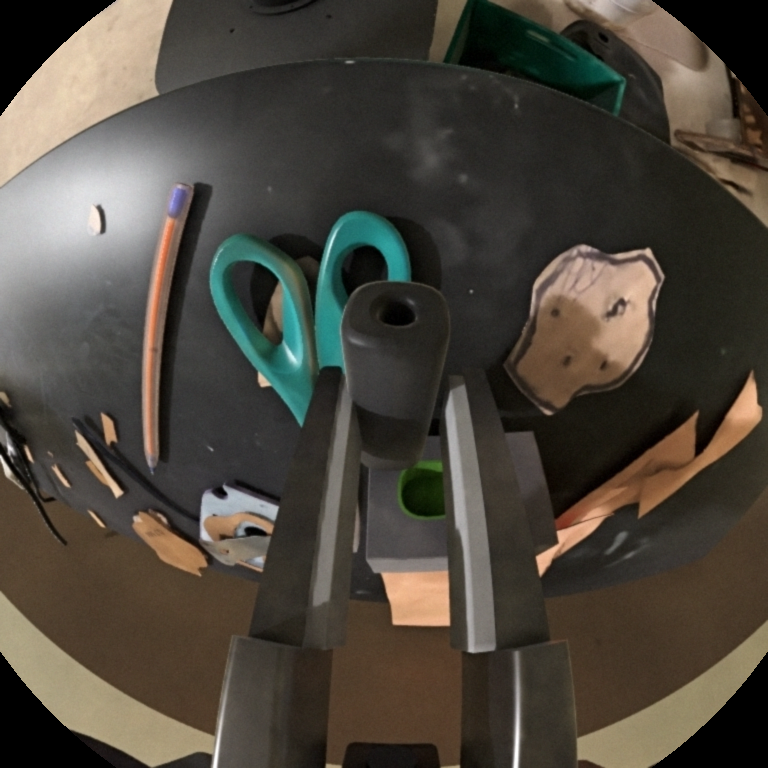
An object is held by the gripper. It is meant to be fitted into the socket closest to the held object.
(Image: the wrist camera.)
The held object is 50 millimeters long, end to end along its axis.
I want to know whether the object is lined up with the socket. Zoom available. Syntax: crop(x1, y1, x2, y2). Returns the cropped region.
crop(190, 190, 570, 570)
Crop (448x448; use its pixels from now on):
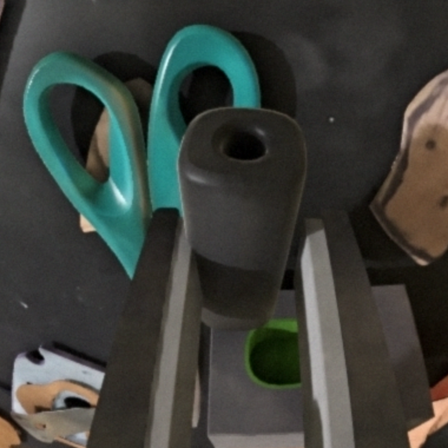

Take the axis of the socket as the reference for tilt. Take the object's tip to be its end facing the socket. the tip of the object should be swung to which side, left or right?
right

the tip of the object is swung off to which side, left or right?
left

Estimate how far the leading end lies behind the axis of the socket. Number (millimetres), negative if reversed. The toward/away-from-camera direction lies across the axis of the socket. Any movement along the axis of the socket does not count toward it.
5.9

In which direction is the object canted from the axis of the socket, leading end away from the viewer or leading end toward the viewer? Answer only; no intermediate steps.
Away

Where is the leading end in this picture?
[236, 298]

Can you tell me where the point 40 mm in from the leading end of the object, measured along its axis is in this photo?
[244, 184]

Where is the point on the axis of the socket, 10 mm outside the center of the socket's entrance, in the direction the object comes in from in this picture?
[290, 336]

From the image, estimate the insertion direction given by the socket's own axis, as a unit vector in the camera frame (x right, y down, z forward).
[0.05, 0.65, 0.76]

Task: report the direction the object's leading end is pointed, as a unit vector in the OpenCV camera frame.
[-0.02, 0.57, 0.82]

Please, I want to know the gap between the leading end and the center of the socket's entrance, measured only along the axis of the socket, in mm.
16.9 mm

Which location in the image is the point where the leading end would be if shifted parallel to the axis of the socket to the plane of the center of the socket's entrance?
[238, 329]

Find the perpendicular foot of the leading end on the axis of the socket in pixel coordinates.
[292, 324]
